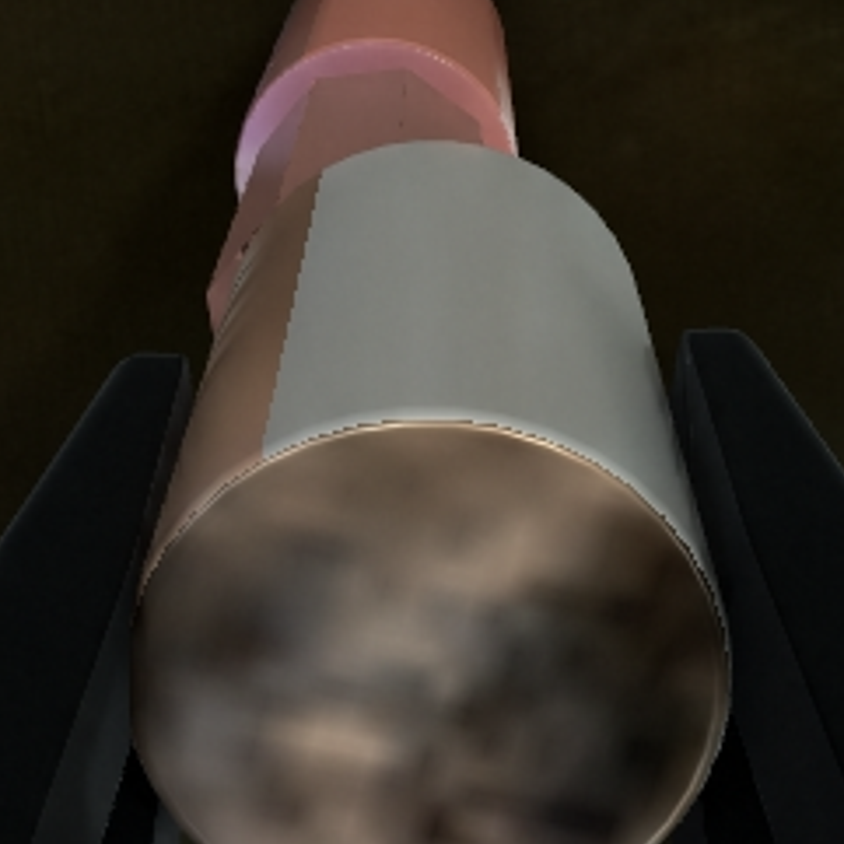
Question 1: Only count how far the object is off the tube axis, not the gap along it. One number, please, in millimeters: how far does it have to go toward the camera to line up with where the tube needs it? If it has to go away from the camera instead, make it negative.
-4.4 mm
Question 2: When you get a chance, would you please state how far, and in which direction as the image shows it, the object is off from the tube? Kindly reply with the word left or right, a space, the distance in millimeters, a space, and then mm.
right 5.1 mm
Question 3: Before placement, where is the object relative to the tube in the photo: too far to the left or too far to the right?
It's too far to the right.
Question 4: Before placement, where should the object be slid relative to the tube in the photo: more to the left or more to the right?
It should be slid more to the left.
